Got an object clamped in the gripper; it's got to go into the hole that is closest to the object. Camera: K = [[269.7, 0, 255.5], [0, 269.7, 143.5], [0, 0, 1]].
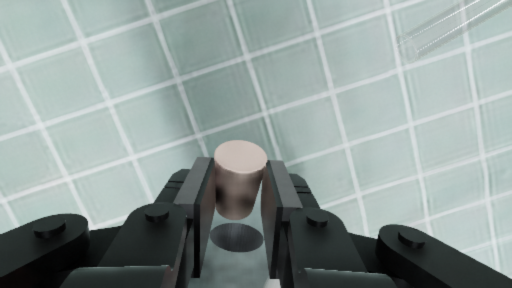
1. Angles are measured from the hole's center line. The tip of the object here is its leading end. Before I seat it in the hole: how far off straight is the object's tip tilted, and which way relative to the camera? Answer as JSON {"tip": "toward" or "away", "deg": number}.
{"tip": "away", "deg": 24}

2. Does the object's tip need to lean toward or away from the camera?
It needs to lean toward the camera.

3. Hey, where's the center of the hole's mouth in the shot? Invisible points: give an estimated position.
(236, 236)

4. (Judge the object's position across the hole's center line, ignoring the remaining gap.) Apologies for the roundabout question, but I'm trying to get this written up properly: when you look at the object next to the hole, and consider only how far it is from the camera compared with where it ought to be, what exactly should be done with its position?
Move it closer to the camera

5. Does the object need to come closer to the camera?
Yes.

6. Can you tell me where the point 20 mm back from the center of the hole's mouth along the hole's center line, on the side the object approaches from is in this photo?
(242, 189)

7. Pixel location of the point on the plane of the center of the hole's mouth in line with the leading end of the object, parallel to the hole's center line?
(231, 226)

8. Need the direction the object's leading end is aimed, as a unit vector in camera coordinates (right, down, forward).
[-0.14, 0.81, 0.58]

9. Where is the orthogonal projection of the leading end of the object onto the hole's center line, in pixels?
(239, 213)

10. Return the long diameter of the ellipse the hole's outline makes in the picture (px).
54 px

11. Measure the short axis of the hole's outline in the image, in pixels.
29 px

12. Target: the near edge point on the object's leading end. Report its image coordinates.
(231, 221)

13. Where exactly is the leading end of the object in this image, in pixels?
(234, 205)

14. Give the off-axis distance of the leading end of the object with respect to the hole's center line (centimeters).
0.74 cm
